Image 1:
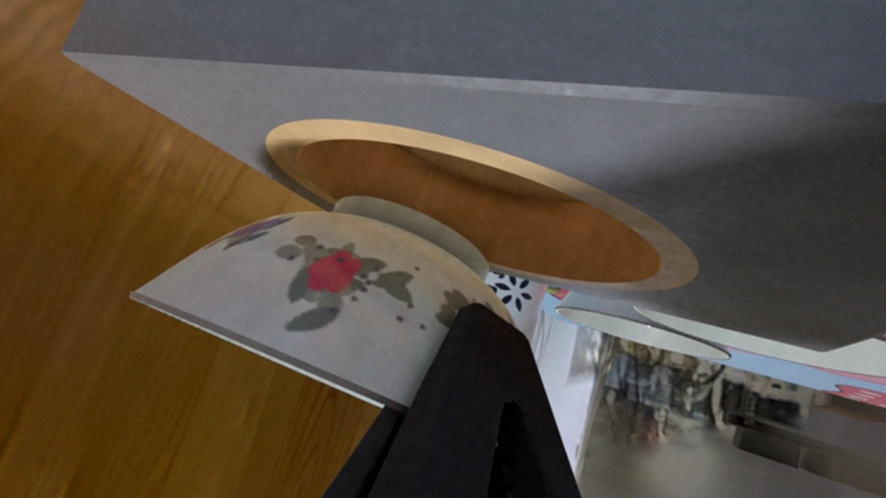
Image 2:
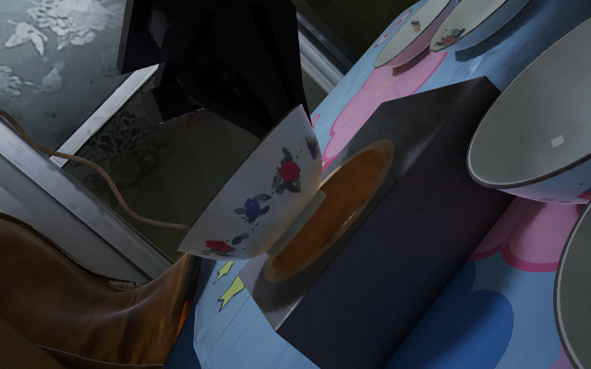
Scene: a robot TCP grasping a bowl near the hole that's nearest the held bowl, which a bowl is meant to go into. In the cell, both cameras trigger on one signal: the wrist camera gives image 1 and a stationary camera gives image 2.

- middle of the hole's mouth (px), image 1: (471, 225)
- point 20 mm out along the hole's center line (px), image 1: (443, 312)
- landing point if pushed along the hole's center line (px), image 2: (308, 234)
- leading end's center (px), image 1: (411, 242)
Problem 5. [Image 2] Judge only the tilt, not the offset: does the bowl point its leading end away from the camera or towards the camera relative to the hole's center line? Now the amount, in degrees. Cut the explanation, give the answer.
11.0° towards
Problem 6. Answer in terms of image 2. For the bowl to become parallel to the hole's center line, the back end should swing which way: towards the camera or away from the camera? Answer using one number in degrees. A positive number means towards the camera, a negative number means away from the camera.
11.0
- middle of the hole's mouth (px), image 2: (326, 208)
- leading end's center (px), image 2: (299, 226)
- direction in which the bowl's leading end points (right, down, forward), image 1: [0.37, -0.87, 0.33]
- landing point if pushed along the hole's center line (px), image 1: (419, 220)
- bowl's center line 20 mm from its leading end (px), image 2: (267, 199)
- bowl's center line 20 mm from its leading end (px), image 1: (376, 318)
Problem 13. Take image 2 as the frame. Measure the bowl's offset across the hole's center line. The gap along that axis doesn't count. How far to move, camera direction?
6.5 mm away from the camera.
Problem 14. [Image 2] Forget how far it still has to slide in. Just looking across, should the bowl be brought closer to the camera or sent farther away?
farther away
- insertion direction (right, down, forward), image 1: [0.30, -0.94, 0.17]
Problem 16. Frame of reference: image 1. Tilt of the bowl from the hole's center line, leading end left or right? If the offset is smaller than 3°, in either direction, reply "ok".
right
